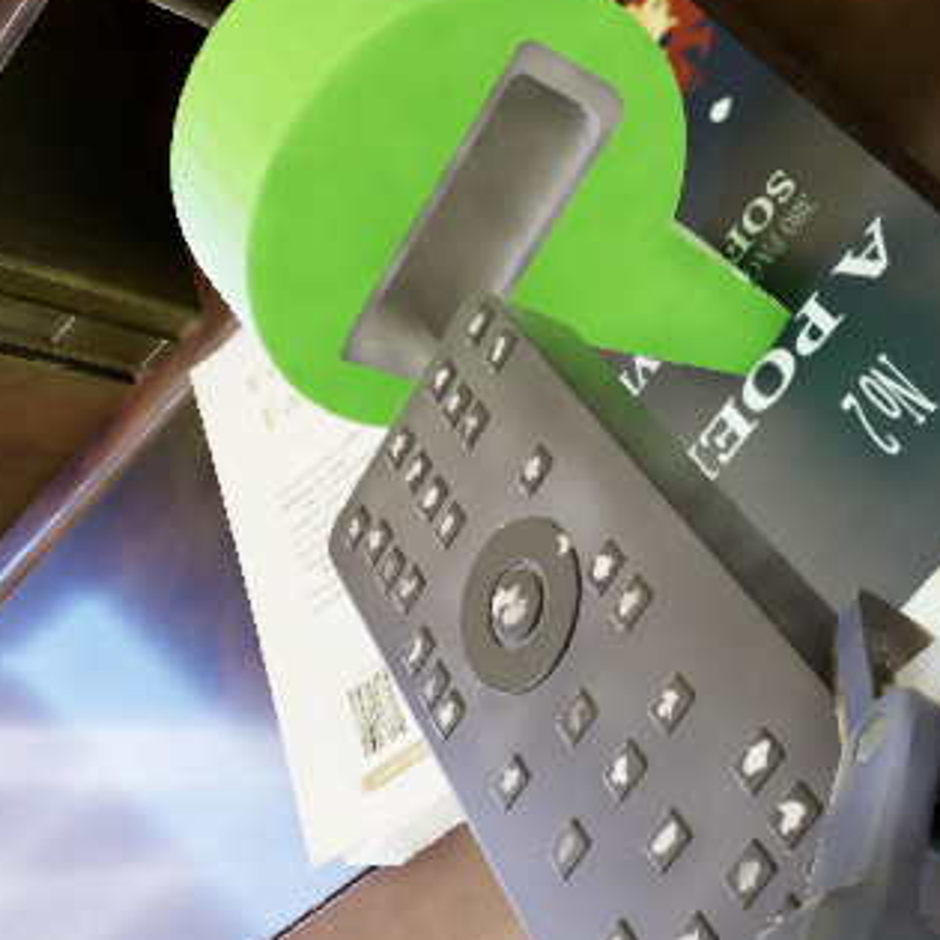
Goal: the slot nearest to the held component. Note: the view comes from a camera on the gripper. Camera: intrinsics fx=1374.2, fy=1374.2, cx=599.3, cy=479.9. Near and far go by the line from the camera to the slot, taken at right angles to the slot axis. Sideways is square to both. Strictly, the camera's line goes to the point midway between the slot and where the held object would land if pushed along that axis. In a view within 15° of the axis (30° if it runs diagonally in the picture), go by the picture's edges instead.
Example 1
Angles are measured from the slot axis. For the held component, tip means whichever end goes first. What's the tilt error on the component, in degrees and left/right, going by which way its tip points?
2° right
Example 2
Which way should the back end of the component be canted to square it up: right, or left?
It should be canted right.
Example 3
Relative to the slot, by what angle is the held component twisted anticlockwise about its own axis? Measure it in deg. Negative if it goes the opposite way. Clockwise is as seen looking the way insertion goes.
+1
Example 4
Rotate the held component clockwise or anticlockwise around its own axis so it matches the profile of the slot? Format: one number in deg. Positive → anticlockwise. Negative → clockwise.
-1
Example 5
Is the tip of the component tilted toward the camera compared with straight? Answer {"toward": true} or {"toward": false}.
{"toward": false}
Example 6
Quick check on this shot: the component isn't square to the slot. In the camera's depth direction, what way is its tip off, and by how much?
Away from the camera, 8°
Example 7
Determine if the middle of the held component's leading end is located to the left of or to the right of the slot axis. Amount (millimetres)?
Left, 31.6 mm
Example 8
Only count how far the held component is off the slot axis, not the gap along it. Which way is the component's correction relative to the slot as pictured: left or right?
Right
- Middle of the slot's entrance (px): (484, 227)
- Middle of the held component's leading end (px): (444, 431)
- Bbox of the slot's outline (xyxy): [358, 68, 609, 365]
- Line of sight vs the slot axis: 43 degrees
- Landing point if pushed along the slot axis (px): (360, 330)
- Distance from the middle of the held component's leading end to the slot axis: 31.7 mm
